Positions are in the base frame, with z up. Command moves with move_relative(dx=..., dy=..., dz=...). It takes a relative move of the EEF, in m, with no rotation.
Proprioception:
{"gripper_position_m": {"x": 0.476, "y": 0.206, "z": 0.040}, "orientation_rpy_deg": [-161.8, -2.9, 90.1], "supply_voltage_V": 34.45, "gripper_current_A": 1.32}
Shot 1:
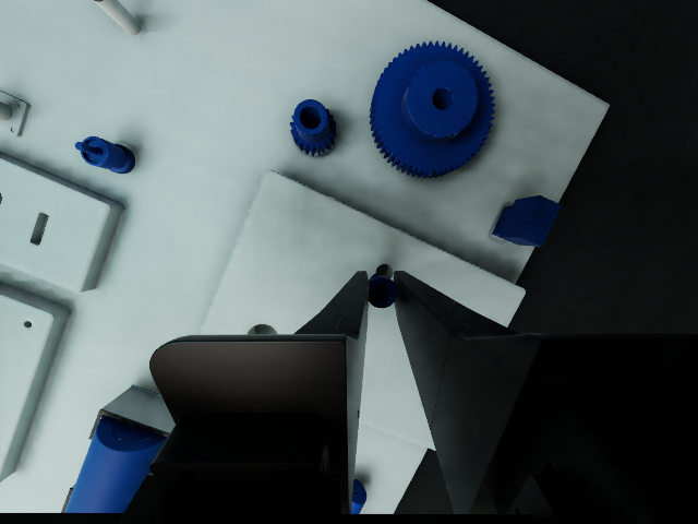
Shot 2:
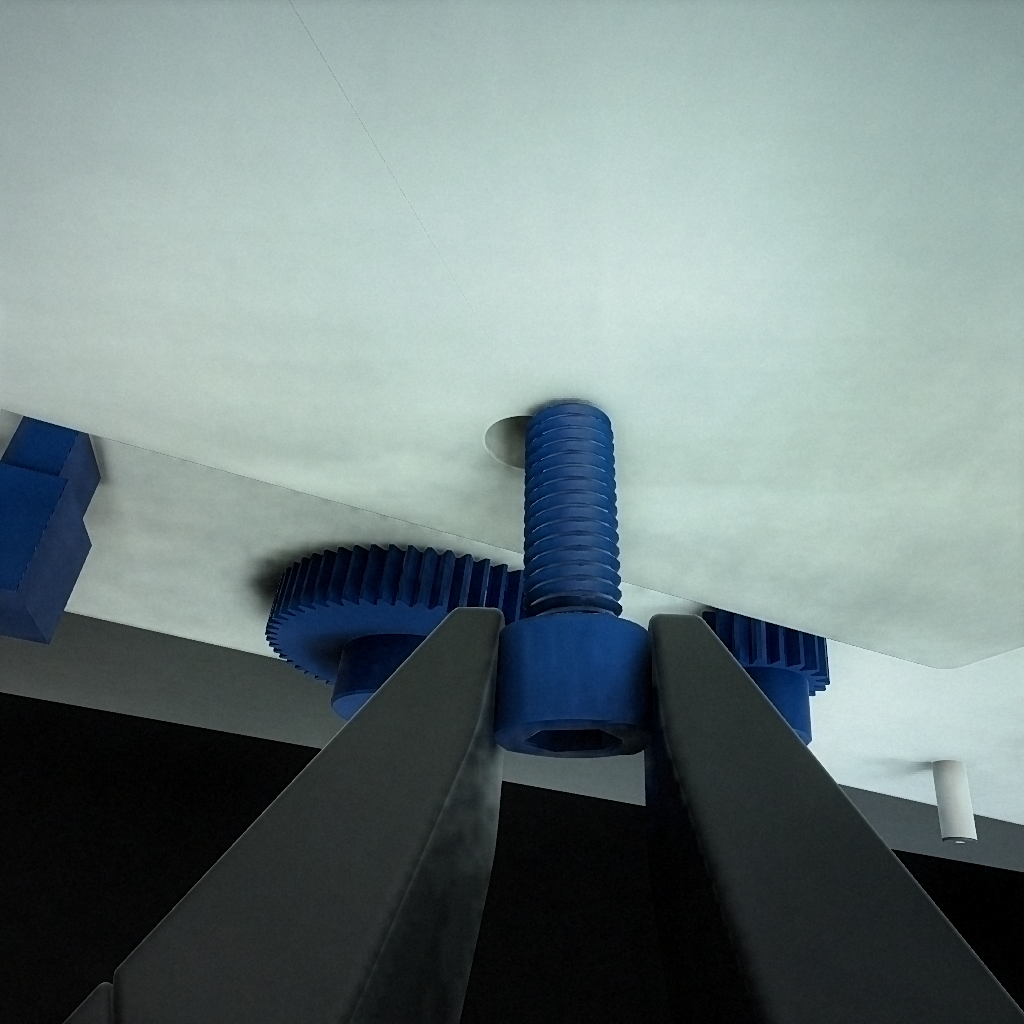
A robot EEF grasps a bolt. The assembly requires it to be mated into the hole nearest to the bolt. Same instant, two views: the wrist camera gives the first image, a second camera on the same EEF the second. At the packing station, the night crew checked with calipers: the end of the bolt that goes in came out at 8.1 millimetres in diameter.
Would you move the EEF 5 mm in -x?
move_relative(dx=-0.005, dy=0.000, dz=0.000)
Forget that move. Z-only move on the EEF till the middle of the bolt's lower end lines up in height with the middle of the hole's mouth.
move_relative(dx=0.000, dy=0.000, dz=-0.001)
